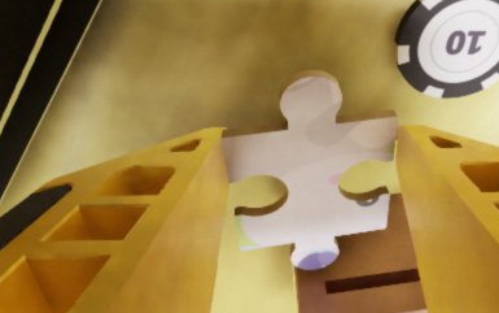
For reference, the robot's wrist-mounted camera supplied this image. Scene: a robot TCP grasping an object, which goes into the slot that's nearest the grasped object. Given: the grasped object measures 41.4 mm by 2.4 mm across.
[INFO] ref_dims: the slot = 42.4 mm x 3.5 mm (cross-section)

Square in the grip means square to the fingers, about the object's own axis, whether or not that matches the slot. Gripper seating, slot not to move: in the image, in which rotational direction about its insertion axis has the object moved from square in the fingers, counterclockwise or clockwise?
Counterclockwise
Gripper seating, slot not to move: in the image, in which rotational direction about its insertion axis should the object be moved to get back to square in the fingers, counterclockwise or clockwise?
Clockwise
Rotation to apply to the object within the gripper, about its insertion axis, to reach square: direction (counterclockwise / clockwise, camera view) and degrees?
clockwise, 7.3°
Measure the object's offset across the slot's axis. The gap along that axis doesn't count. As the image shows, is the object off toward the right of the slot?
No
